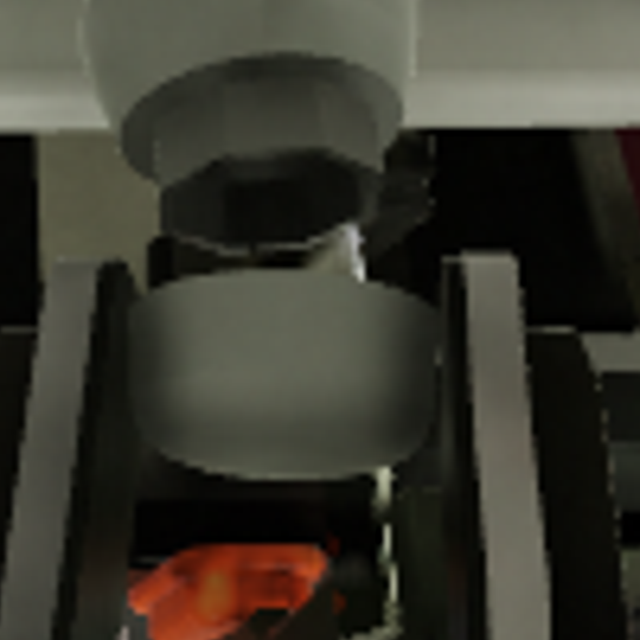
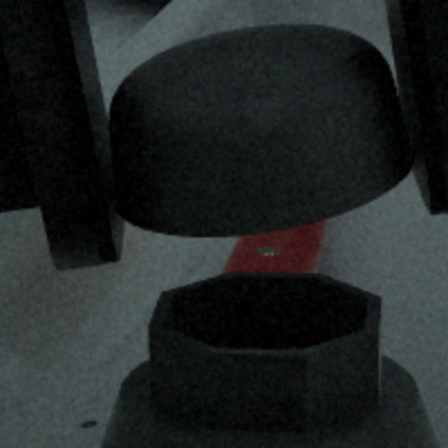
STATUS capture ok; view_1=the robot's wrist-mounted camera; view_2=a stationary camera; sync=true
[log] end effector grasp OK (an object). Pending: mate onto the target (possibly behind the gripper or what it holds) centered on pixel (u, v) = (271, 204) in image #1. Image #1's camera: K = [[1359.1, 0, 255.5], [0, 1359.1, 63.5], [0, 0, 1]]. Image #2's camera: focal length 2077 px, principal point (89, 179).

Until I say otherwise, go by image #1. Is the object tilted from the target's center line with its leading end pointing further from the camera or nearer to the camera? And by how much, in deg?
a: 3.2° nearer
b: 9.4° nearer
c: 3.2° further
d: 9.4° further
a
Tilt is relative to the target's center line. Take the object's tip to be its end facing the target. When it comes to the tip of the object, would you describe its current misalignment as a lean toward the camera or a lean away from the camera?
Toward
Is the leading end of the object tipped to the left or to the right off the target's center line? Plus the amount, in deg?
8.1° right
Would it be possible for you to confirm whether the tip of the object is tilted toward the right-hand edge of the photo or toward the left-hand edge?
It is tilted toward the right-hand edge.
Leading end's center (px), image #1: (284, 325)
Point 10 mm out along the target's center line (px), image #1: (281, 292)
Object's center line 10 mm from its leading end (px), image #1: (282, 427)
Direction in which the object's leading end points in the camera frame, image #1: [0.03, -0.87, 0.48]
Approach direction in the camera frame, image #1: [-0.10, -0.84, 0.54]
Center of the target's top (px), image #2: (266, 311)
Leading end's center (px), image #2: (262, 175)
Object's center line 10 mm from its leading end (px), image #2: (247, 83)
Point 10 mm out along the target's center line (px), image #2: (265, 219)
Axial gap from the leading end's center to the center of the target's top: 14 mm
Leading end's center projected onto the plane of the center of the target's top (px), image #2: (264, 305)
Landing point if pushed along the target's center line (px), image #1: (268, 197)
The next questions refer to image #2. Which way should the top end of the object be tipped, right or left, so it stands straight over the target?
It should be tipped right.
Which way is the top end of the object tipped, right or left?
It's tipped left.
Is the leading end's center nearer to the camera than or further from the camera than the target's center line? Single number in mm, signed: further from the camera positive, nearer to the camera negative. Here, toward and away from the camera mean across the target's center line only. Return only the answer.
+2
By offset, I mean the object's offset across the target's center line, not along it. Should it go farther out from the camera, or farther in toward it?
Farther in toward the camera, 2 mm.
